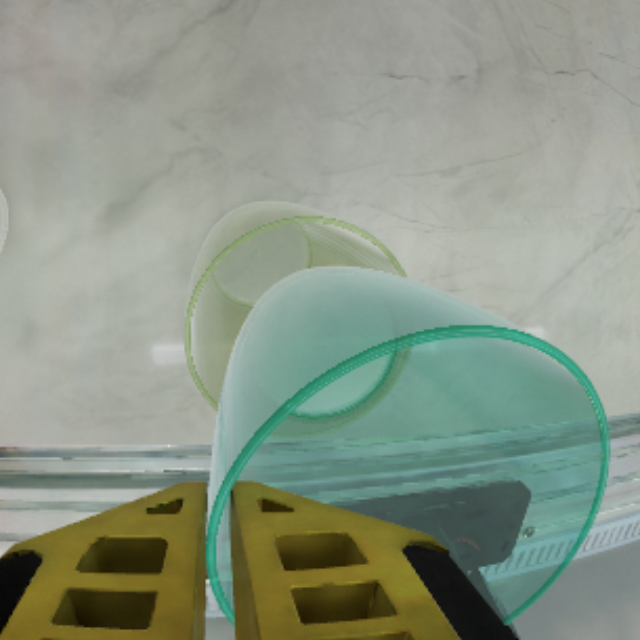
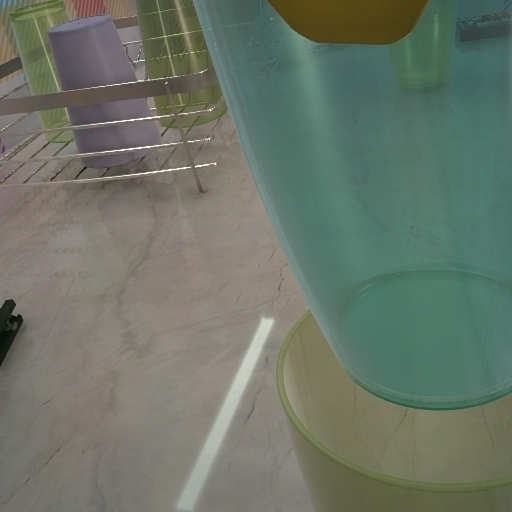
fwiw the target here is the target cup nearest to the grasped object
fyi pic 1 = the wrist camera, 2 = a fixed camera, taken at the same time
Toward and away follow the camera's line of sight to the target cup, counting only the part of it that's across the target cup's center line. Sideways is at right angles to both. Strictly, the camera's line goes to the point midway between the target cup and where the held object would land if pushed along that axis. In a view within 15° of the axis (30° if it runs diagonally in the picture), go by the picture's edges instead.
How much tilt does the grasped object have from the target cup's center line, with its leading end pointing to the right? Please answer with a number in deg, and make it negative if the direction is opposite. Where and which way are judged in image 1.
0
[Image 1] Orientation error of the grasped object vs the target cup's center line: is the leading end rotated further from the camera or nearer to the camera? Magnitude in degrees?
3° further
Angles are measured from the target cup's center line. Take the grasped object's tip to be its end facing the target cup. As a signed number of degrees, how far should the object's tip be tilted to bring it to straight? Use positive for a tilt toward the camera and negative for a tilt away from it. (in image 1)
+3°
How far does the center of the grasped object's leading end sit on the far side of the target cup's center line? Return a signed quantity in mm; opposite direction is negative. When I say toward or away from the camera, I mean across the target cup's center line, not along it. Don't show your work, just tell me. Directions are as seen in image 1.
3.8
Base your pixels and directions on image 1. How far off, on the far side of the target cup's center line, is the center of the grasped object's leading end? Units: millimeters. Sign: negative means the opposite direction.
3.8
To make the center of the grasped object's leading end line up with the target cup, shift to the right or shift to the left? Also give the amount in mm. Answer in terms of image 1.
3.2 mm left
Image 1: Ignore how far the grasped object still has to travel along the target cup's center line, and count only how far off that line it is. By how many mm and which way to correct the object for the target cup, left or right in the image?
3.2 mm left
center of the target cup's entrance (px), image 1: (305, 337)
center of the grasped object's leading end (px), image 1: (320, 344)
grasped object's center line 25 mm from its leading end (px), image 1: (338, 374)
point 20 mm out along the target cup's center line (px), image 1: (319, 362)
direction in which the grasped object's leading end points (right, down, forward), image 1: [0.01, -0.30, 0.95]
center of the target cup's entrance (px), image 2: (427, 355)
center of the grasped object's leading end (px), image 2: (434, 335)
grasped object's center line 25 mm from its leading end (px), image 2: (427, 257)
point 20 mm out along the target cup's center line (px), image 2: (425, 293)
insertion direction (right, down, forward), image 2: [0.18, 0.84, 0.51]
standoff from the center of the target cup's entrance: 2.9 mm
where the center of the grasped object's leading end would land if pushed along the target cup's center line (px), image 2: (435, 343)
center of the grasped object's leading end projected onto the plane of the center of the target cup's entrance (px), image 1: (318, 341)
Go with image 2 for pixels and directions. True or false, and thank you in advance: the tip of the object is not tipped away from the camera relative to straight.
False
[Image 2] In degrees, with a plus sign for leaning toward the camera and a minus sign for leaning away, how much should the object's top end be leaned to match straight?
-2°
